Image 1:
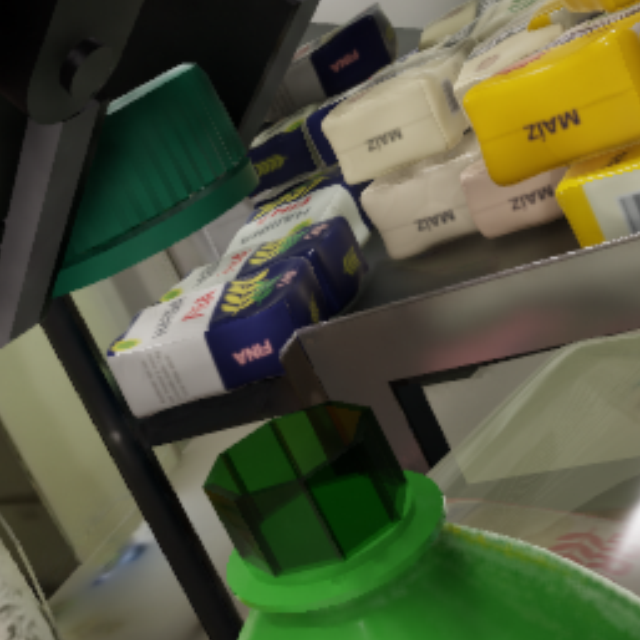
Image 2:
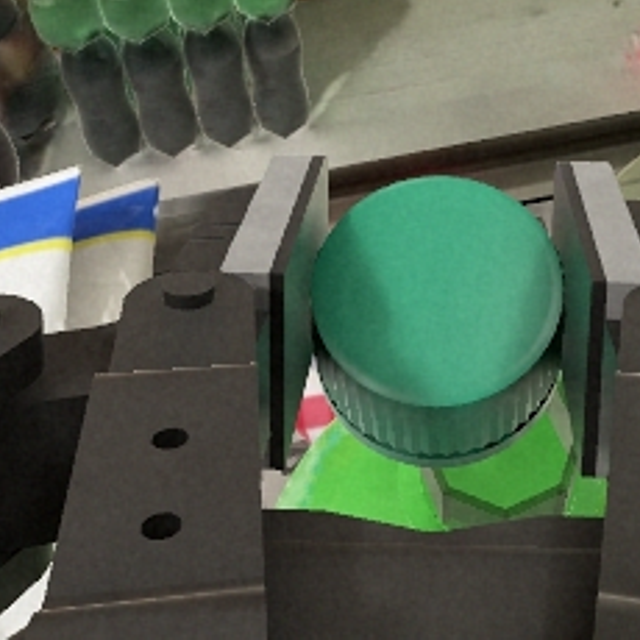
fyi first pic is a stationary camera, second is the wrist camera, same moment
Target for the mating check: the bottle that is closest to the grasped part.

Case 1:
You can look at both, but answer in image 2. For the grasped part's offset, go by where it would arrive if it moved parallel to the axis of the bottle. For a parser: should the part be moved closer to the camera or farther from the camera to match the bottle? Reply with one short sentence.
It should be moved farther from the camera.
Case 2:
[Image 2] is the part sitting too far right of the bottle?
no
